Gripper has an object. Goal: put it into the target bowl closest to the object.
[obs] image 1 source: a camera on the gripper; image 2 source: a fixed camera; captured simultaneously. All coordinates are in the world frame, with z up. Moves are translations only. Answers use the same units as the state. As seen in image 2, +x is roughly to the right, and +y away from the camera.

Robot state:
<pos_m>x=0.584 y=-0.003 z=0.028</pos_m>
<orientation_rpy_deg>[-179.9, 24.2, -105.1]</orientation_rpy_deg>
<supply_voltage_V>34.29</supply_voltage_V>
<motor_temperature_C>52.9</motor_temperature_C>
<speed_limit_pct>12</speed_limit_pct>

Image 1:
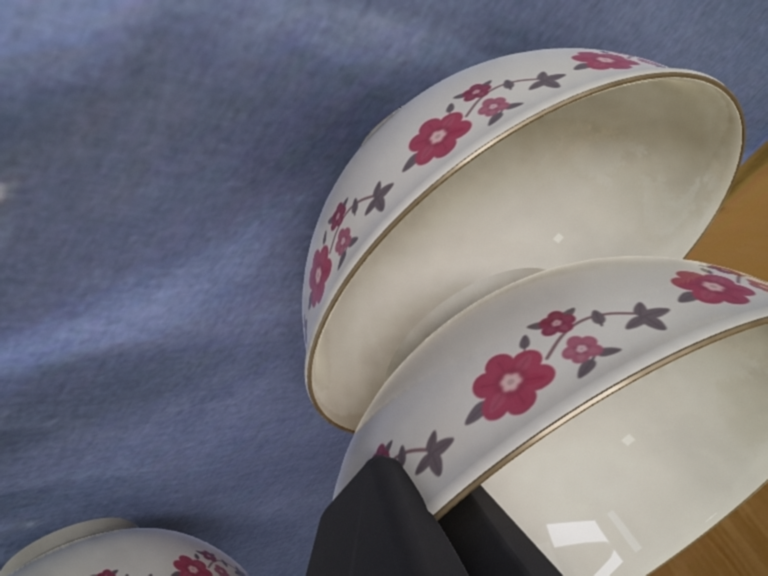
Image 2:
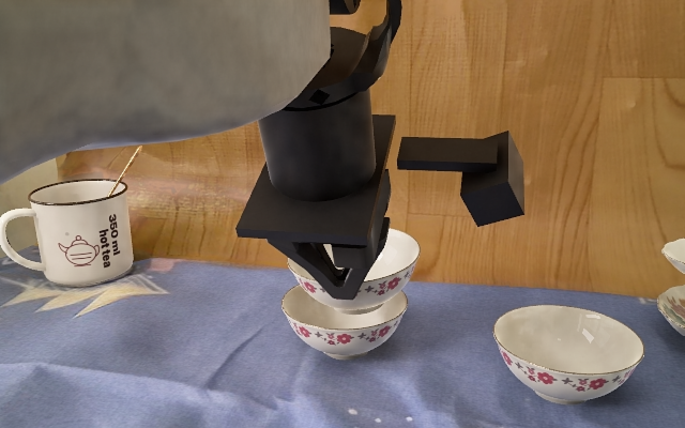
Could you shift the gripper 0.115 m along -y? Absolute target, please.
x=0.584 y=-0.118 z=0.028
